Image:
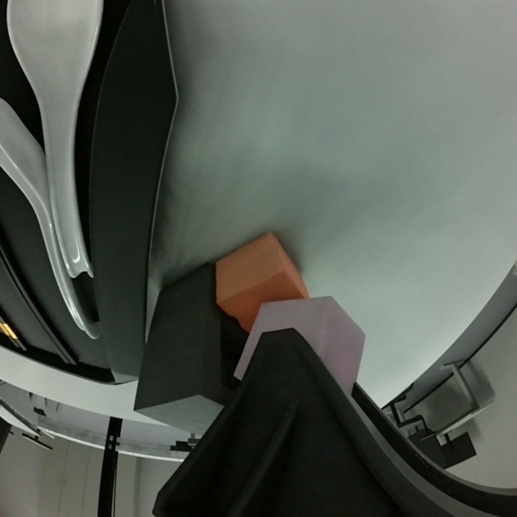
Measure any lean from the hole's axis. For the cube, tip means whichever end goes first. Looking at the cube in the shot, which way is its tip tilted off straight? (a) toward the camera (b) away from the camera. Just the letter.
b
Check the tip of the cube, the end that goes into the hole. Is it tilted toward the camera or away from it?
Away from it
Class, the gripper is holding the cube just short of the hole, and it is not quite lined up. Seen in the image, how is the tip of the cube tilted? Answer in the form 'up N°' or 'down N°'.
up 21.1°
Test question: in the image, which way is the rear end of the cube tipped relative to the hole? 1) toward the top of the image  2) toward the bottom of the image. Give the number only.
2
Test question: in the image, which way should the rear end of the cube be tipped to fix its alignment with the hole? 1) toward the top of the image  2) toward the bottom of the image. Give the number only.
1
